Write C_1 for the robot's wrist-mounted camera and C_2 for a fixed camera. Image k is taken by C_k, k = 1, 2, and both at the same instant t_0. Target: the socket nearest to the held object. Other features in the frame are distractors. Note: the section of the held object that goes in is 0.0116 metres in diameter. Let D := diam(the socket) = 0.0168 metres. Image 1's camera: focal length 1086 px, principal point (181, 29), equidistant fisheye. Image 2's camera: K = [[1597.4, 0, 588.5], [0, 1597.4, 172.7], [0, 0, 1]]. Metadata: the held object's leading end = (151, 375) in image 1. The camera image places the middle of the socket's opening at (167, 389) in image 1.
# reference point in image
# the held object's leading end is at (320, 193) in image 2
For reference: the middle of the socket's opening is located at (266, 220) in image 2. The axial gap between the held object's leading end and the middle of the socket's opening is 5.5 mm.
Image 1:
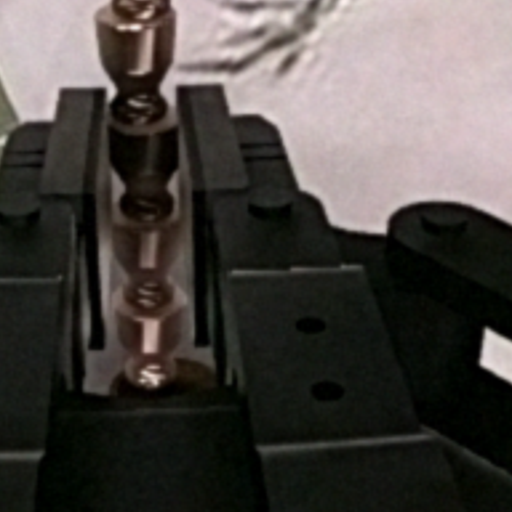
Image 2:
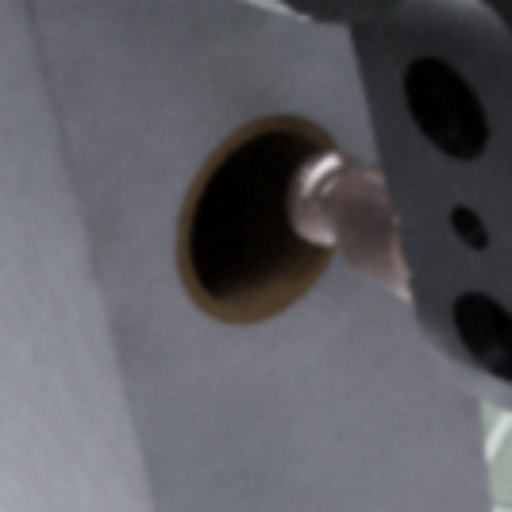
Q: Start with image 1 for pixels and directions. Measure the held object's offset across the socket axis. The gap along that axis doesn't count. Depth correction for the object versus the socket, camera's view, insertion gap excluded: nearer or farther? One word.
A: farther

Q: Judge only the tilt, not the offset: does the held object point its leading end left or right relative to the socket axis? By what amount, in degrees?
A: Left, 1°

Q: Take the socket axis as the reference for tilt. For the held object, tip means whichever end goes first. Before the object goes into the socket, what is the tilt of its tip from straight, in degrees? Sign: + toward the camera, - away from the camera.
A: -3°

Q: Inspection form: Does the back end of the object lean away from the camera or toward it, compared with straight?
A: The back end leans 3° toward the camera.

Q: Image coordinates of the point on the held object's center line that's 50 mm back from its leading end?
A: (141, 100)

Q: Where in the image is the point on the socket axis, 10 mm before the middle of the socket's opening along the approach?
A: (164, 341)

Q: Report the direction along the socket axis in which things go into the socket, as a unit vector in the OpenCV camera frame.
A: [0.03, 0.96, 0.29]

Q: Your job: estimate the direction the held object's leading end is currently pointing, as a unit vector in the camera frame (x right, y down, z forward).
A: [0.02, 0.94, 0.34]

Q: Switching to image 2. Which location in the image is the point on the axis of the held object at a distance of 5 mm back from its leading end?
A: (357, 207)

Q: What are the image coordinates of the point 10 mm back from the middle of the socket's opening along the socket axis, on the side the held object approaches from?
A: (341, 254)

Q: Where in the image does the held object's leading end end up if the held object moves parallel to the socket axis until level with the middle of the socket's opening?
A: (279, 176)

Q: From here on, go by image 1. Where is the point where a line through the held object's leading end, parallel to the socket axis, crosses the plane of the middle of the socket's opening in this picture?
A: (153, 401)
